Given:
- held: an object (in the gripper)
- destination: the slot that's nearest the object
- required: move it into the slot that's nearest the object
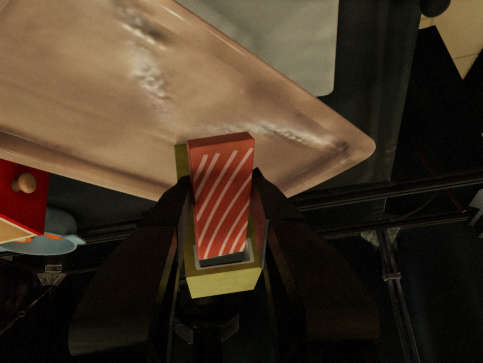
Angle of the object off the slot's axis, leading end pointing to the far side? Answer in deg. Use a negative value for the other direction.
-13
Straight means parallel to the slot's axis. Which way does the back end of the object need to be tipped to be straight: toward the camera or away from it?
The back end needs to be tipped toward the camera.
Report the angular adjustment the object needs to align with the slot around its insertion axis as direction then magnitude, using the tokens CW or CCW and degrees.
CW 5
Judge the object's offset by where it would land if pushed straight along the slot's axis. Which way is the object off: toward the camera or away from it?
Away from the camera, 2 mm.
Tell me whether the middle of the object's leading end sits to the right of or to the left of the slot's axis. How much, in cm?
Left, 0.2 cm
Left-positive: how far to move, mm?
-2 mm
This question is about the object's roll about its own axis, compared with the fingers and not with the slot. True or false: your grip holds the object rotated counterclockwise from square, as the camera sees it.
True
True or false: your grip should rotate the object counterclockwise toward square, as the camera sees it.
False
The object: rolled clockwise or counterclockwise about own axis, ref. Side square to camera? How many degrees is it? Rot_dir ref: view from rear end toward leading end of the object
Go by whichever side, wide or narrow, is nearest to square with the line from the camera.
Counterclockwise, 13°
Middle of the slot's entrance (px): [223, 253]
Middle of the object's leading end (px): [220, 248]
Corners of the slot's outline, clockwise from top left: [197, 246], [246, 239], [250, 260], [199, 267]
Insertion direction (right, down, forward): [-0.06, 0.46, 0.88]
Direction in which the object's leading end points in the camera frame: [-0.05, 0.65, 0.76]
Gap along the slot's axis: 0.3 cm
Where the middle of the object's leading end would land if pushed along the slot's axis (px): [220, 250]
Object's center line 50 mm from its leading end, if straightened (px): [221, 211]
